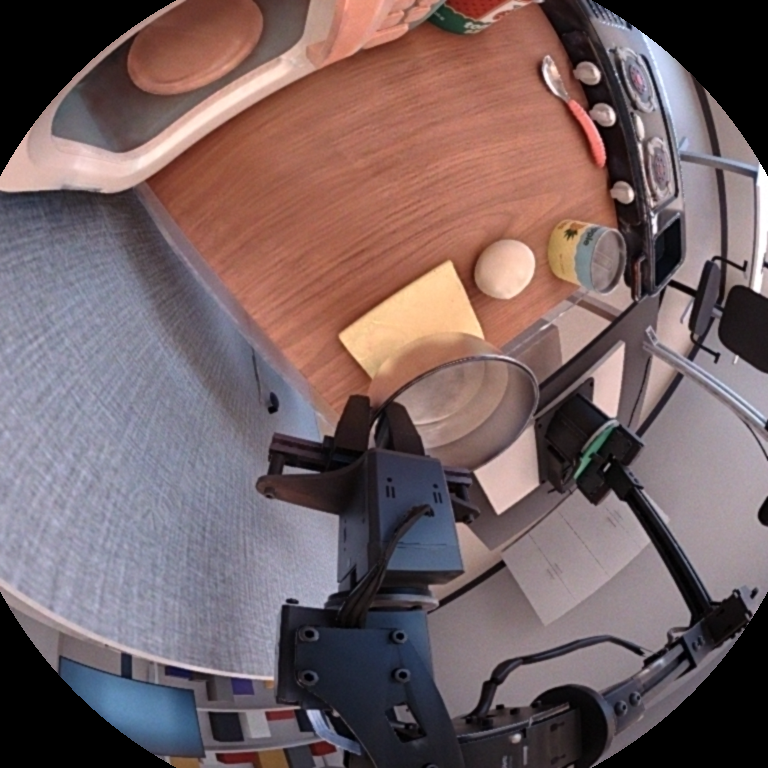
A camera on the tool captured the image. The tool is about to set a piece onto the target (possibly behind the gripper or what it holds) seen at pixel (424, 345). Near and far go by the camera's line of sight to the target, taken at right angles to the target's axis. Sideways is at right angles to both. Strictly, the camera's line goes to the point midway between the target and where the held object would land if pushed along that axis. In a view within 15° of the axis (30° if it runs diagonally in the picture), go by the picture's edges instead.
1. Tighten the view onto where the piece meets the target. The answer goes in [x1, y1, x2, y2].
[200, 140, 540, 480]
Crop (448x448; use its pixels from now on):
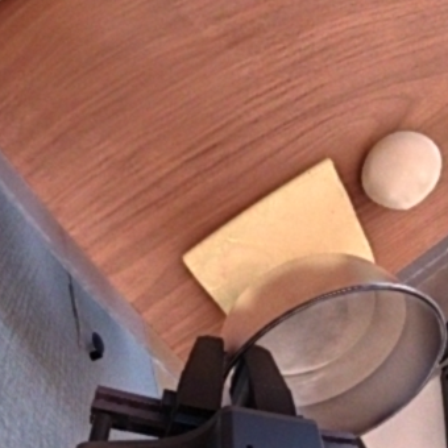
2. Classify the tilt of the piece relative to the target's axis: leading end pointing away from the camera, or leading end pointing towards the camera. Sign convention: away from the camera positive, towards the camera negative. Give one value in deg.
-3
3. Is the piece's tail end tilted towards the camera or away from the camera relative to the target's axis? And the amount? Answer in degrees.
away, 3°
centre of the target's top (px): [295, 270]
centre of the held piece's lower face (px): [306, 321]
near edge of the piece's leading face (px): [260, 277]
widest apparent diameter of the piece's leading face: 155 px
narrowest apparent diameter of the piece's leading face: 109 px
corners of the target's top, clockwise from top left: [180, 261], [332, 158], [382, 279], [262, 365]
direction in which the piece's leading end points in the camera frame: [-0.21, -0.64, 0.74]
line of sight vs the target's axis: 36°
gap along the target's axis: 43.7 mm
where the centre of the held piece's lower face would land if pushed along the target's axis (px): [276, 286]
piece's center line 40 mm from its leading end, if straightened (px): [342, 364]
